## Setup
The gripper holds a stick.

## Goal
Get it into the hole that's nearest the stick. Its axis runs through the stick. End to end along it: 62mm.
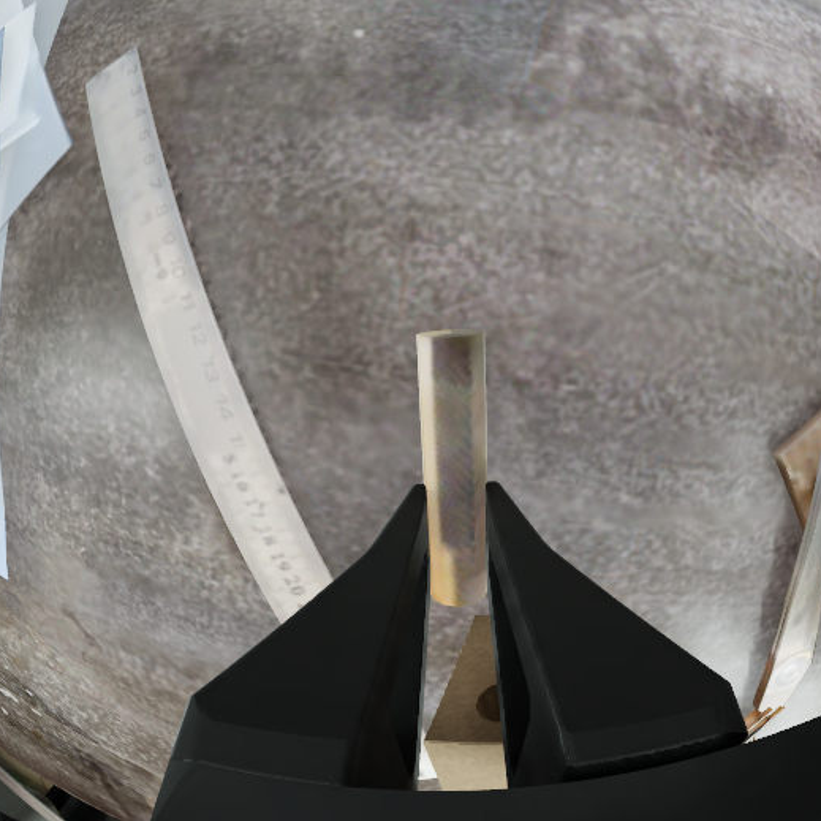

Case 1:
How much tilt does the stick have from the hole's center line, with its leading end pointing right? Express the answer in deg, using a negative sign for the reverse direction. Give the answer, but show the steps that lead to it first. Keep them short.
Leading end at (458, 590)
50 mm back along its center line: (451, 390)
If it were straight, that would be at (408, 392)
The difference has a component of 41.8 px right
At about 4.69 px/mm, that's 41.8 / 4.69 = 8.9 mm
Its back end leans asin(8.9 / 50) = 10° that way, so its leading end points left
Final answer: -10
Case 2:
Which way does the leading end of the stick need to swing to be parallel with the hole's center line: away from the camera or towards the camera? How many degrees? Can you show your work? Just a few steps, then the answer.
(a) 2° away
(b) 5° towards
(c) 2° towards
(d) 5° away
If it were straight, the stick would be seen about 60° from end-on
It's seen about 55° from end-on
Its back end leans 60 - 55 = 5° towards the camera, so its leading end points away from the camera
Final answer: b
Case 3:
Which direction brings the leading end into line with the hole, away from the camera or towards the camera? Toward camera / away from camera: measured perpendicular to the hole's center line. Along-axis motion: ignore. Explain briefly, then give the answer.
Leading end at (458, 590), hole at (508, 700)
Gap along the axis ≈ 32.3 mm
Pushed straight in, it lands at (484, 685)
Its miss has a component of 20.8 px away from the camera
Scale that way ≈ 2.4 px/mm
Offset = 20.8 / 2.4 = 8.7 mm
Final answer: Towards
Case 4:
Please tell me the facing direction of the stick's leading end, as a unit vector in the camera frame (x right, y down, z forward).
[0.05, 0.99, 0.13]
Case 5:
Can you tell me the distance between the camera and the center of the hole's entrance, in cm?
14.1 cm
